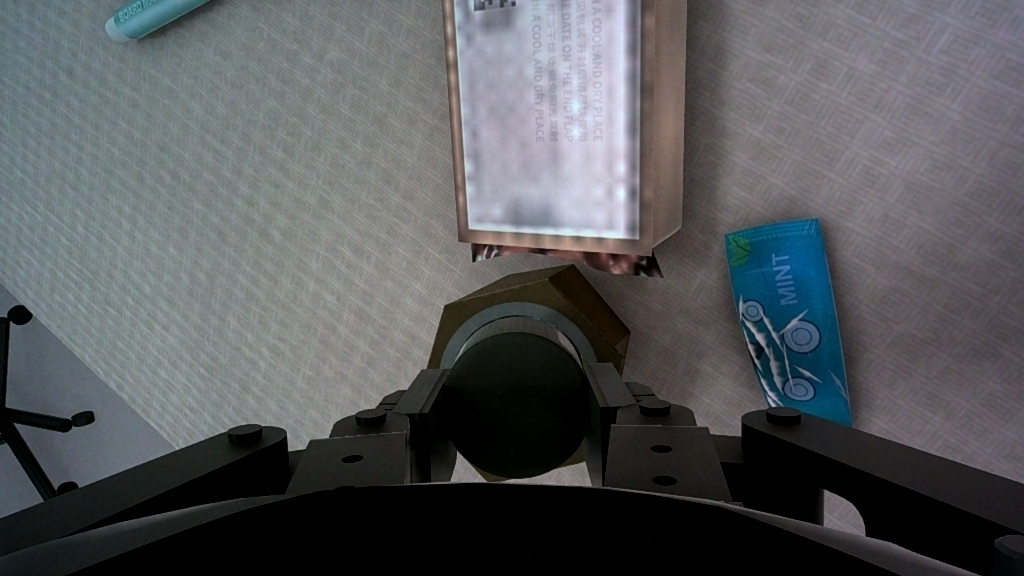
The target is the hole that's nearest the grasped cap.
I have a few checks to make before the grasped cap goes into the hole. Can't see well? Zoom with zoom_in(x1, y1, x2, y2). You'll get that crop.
zoom_in(320, 180, 650, 510)
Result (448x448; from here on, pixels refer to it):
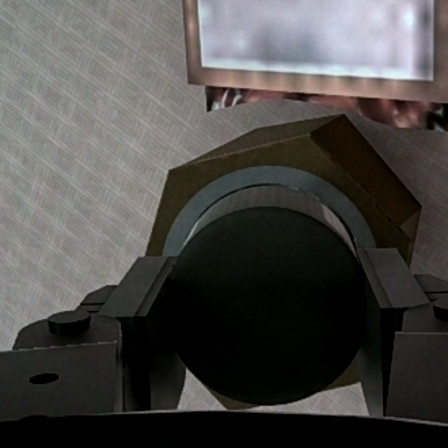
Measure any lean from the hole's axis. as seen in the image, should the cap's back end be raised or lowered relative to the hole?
it should be raised.
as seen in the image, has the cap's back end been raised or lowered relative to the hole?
it's been lowered.
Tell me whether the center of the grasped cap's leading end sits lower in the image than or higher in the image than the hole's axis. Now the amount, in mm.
Higher, 3 mm
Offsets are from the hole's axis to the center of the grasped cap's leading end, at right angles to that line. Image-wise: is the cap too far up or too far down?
Too far up
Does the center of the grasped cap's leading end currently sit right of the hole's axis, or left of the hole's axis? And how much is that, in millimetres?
0 mm
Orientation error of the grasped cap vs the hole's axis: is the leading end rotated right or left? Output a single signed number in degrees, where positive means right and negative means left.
-1
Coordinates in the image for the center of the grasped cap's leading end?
(268, 271)
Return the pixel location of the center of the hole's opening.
(269, 275)
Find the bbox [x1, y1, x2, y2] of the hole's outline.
[177, 183, 362, 367]
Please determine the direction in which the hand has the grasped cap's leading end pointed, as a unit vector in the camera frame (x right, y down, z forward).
[0.03, -0.10, 0.99]
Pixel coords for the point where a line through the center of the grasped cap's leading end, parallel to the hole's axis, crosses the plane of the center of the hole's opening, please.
(271, 258)
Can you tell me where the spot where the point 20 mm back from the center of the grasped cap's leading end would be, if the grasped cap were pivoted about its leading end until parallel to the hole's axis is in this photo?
(264, 294)
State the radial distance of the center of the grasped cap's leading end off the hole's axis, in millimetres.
3 mm
